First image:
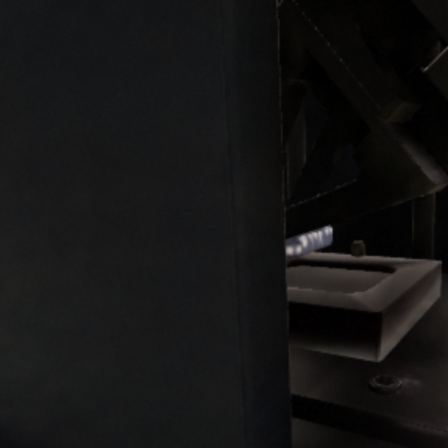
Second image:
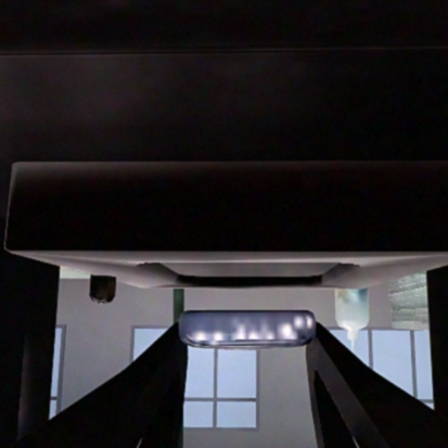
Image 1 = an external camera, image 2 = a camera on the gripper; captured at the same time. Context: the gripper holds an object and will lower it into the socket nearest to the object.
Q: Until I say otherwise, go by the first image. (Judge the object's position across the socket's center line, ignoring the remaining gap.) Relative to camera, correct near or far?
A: Near

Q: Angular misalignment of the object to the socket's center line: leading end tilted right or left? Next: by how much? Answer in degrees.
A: 0 degrees

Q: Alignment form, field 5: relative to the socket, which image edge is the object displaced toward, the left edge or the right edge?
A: Left edge

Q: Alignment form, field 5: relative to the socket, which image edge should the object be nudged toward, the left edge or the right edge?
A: Right edge

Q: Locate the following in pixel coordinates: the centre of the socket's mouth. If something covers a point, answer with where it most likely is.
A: (321,273)

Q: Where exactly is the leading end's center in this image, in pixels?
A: (271,248)

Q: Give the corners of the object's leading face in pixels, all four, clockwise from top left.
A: (200,252), (255,238), (339,243), (291,261)

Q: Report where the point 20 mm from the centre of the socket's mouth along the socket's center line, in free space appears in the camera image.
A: (320,222)

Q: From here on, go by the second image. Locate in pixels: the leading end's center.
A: (245,311)

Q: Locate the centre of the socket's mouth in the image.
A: (249,277)

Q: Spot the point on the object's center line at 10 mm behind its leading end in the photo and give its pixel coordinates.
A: (246,342)

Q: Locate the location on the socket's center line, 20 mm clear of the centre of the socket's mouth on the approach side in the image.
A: (248,355)

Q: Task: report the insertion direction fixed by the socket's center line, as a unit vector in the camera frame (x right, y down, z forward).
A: [0.01, -0.99, 0.13]

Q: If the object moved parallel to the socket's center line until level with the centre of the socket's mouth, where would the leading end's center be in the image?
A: (246,285)

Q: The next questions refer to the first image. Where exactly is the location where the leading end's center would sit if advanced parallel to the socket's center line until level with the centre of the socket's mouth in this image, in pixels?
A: (272,267)
